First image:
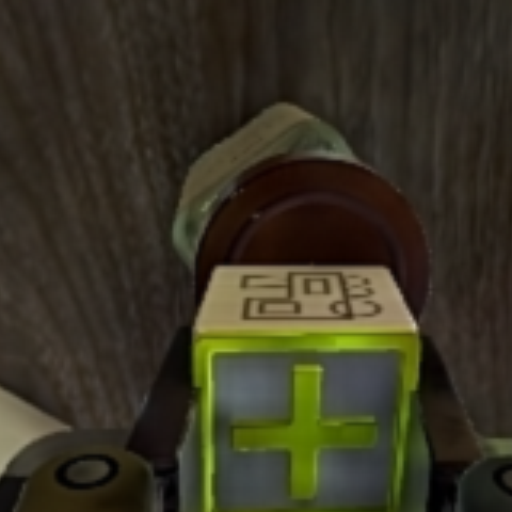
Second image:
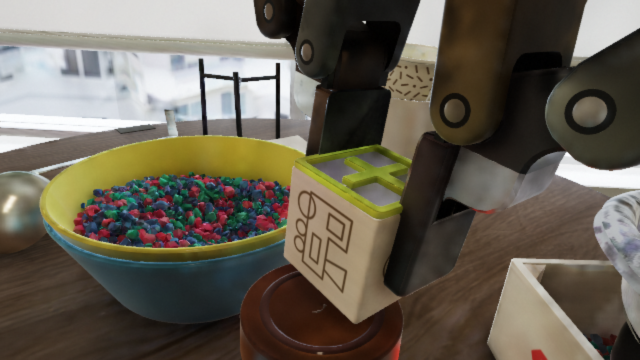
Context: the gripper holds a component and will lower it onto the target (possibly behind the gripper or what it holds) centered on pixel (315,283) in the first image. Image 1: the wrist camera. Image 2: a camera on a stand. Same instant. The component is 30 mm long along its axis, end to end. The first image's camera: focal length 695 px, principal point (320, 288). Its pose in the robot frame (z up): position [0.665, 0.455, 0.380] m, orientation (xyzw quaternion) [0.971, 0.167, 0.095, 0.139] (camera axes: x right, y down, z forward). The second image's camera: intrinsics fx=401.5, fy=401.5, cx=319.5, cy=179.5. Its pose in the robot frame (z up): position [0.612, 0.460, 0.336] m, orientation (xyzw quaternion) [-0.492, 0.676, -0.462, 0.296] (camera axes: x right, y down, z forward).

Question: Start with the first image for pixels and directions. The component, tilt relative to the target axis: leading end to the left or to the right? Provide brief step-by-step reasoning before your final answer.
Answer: Leading end at (300, 347)
30 mm back along its center line: (303, 437)
If it were straight, that would be at (326, 435)
The difference has a component of 22.0 px to the left
At about 7.7 px/mm, that's 22.0 / 7.7 = 2.9 mm
Its tail end leans asin(2.9 / 30) = 6° that way, so its leading end points to the right
Answer: right
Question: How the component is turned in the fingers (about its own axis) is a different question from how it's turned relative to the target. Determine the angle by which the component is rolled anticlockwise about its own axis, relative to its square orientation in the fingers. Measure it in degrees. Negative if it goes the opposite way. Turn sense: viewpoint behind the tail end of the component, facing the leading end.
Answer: +2
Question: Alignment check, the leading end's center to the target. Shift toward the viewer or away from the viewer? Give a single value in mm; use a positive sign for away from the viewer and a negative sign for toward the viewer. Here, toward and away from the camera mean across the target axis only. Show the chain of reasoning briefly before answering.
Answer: The first image: leading end at (300, 347), target at (315, 283)
The second image: leading end at (356, 269), target at (322, 304)
Let g be the gap along the axis, d the offset away from the first image's camera, and s the offset to the right in the first image
s ≈ -6.3 mm
In the first image it looks 9.0 mm out along the axis: 0.32 g + 0.94 d + 0.07 s = 9.0
In the second image it looks 9.8 mm out along the axis: 0.76 g + 0.58 d + 0.3 s = 9.8
Solving: g = 10.4 mm, d = 6.5 mm
Answer: -6.5
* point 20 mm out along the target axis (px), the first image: (332, 321)
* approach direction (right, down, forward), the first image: [-0.14, -0.30, 0.94]
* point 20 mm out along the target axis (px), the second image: (327, 242)
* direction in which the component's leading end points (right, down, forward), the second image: [-0.12, 0.88, 0.46]
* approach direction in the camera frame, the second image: [-0.05, 0.92, 0.40]
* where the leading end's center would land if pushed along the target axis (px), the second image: (353, 299)
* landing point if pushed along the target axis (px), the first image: (294, 325)
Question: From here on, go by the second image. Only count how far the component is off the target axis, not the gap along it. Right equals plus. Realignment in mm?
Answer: -8.4 mm
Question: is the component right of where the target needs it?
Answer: yes
